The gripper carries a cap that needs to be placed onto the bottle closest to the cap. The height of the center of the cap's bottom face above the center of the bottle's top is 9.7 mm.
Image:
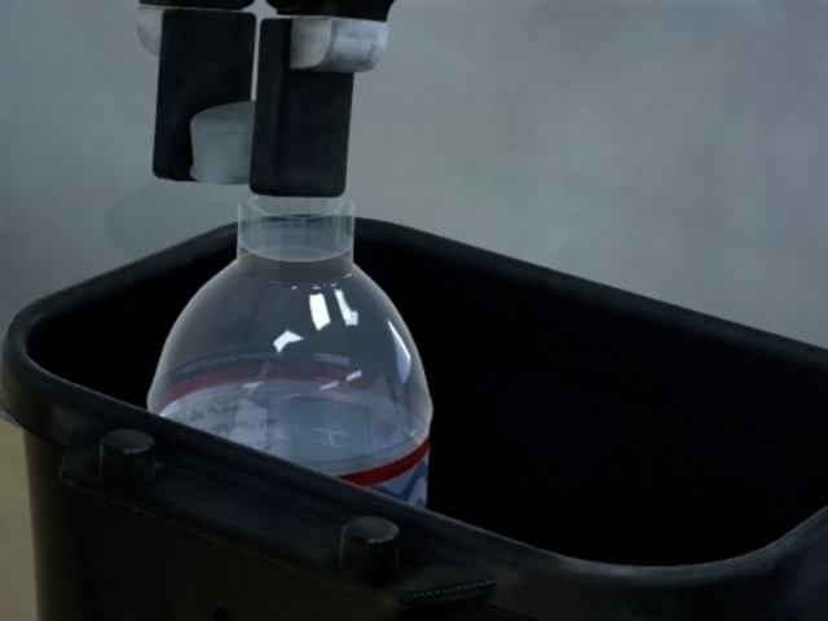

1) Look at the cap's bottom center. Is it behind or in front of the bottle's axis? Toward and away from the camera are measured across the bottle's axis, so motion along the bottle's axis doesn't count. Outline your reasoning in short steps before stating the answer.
Bottom at (258, 168), bottle at (296, 202)
Gap along the axis ≈ 9.7 mm
Pushed straight on, it lands at (257, 210)
Its miss has a component of 9.0 px toward the viewer
Scale that way ≈ 1.52 px/mm
Offset = 9.0 / 1.52 = 5.9 mm
Answer: in front
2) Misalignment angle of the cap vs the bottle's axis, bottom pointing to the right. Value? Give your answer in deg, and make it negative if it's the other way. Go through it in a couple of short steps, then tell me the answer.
Bottom at (258, 168)
10 mm back along its center line: (253, 122)
If it were straight, that would be at (260, 123)
The difference has a component of 6.2 px to the left
At about 4.71 px/mm, that's 6.2 / 4.71 = 1.3 mm
Its tail end leans asin(1.3 / 10) = 7° that way, so its bottom points to the right
Answer: 7
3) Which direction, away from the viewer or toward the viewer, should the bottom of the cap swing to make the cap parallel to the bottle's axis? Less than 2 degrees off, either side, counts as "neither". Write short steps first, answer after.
Bottom at (258, 168)
10 mm back along its center line: (253, 122)
If it were straight, that would be at (260, 123)
The difference has a component of 1.3 px away from the viewer
At about 1.41 px/mm, that's 1.3 / 1.41 = 0.9 mm
Its tail end leans asin(0.9 / 10) = 5° that way, so its bottom points toward the viewer
Answer: away
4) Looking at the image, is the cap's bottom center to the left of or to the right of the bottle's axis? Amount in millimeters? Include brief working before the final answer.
Bottom at (258, 168), bottle at (296, 202)
Gap along the axis ≈ 9.7 mm
Pushed straight on, it lands at (257, 210)
Its miss has a component of 38.8 px to the left
Scale that way ≈ 4.63 px/mm
Offset = 38.8 / 4.63 = 8.4 mm
Answer: left, 8.4 mm
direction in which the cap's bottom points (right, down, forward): [0.09, 0.96, 0.28]
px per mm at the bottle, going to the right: 4.6
